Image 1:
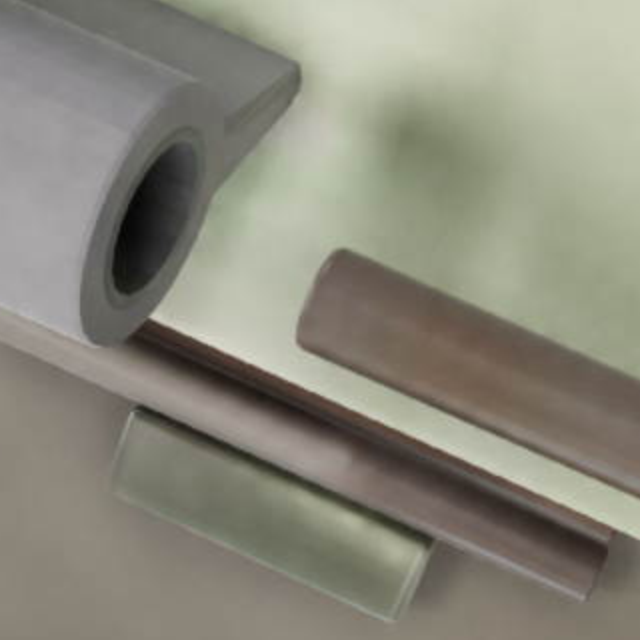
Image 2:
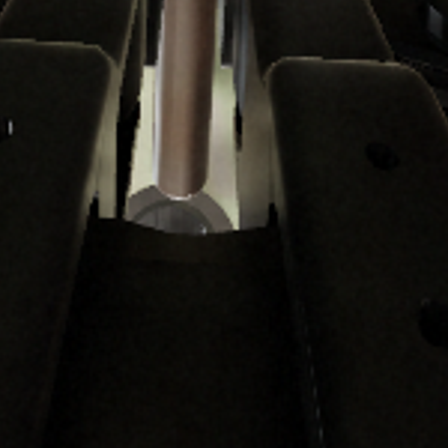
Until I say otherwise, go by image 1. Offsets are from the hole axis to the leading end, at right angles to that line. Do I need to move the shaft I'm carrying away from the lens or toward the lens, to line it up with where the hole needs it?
I need to move it toward the lens.
